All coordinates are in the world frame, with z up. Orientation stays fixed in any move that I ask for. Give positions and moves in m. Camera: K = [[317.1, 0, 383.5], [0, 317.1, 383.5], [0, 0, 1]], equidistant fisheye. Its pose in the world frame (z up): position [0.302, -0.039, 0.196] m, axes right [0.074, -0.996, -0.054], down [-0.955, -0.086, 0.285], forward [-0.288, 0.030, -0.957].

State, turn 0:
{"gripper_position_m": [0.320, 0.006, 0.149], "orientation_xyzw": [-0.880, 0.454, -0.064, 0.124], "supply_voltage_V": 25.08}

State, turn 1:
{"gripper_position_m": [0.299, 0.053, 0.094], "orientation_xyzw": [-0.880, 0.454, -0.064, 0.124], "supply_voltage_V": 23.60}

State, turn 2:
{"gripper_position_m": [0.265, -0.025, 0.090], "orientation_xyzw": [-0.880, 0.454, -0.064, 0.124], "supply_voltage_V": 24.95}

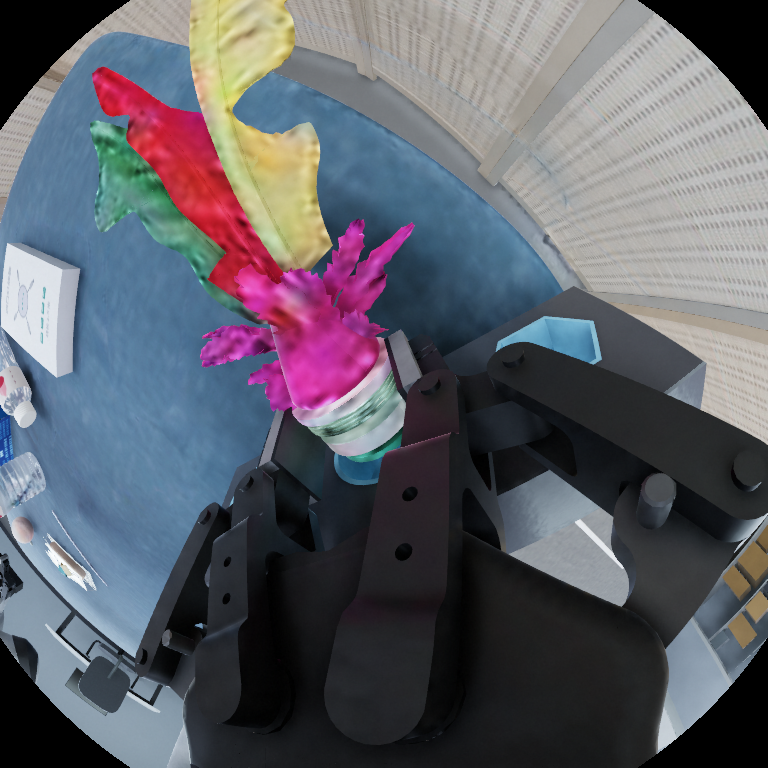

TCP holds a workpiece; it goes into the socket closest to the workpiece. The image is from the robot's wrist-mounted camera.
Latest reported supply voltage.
24.95 V
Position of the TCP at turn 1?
[0.299, 0.053, 0.094]
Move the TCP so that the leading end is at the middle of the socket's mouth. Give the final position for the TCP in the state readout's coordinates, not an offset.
[0.259, -0.027, 0.083]
